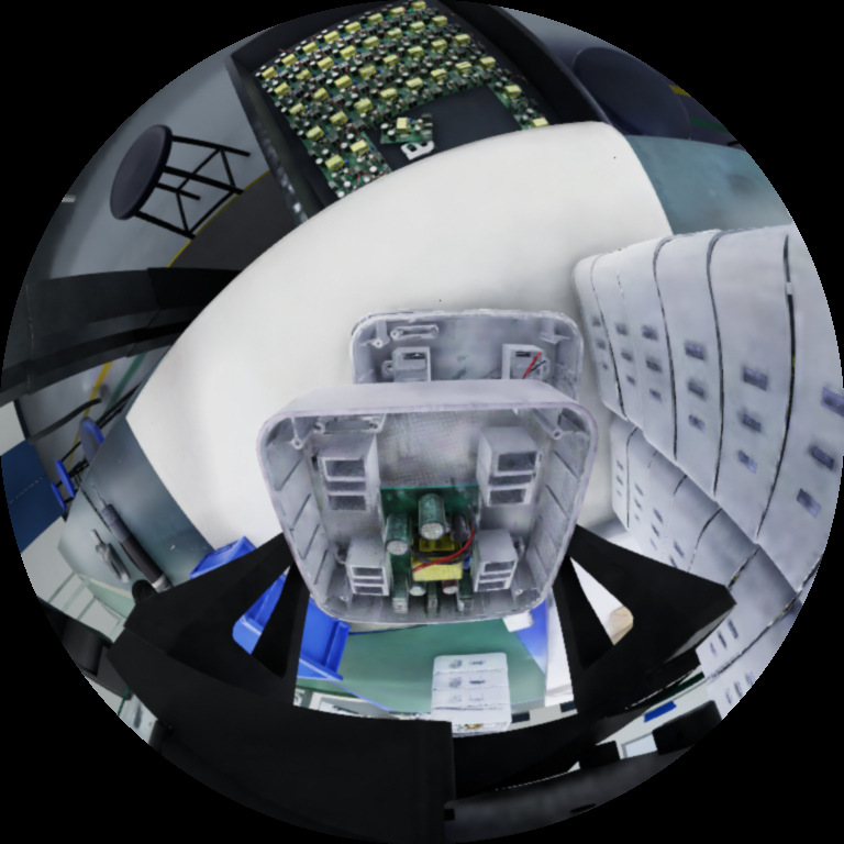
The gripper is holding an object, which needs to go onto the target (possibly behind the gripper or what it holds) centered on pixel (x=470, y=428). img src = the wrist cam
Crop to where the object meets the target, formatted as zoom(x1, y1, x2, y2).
zoom(180, 170, 700, 690)
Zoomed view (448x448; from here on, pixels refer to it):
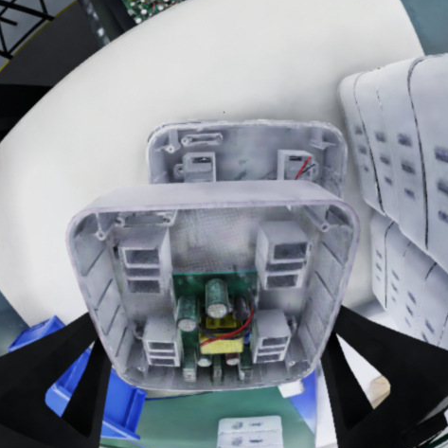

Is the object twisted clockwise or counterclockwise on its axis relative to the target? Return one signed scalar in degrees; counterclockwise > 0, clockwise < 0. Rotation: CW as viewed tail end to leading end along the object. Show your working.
Across its leading end, its midline runs from [112, 288] to [316, 280]
Matched to the target, that would run from [112, 290] to [316, 278]
So it's rolled about 1° clockwise
So: -1

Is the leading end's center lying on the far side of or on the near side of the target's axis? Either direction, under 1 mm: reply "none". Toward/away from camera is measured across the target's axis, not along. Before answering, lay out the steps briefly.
Leading end at [214, 288], target at [250, 222]
Gap along the axis ≈ 23.7 mm
Pushed straight on, it lands at [217, 259]
Its miss has a component of 36.0 px to the far side
Scale that way ≈ 1.8 px/mm
Offset = 36.0 / 1.8 = 20.0 mm
So: far side

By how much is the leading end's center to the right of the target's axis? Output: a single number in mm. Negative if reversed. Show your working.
Leading end at [214, 288], target at [250, 222]
Gap along the axis ≈ 23.7 mm
Pushed straight on, it lands at [217, 259]
Its miss has a component of 34.2 px left
Scale that way ≈ 2.03 px/mm
Offset = 34.2 / 2.03 = 16.8 mm
So: -16.8

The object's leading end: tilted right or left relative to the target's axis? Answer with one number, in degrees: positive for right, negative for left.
-5

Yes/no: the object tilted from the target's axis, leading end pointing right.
no
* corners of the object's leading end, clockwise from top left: [89, 188], [332, 179], [298, 345], [133, 351]
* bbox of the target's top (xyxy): [141, 123, 349, 299]
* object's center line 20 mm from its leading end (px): [216, 321]
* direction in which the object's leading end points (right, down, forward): [-0.01, -0.37, 0.93]
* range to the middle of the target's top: 12.0 cm
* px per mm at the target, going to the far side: 1.9
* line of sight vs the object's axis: 38°
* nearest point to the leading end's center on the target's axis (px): [254, 247]
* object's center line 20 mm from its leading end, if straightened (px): [211, 321]
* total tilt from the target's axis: 5°
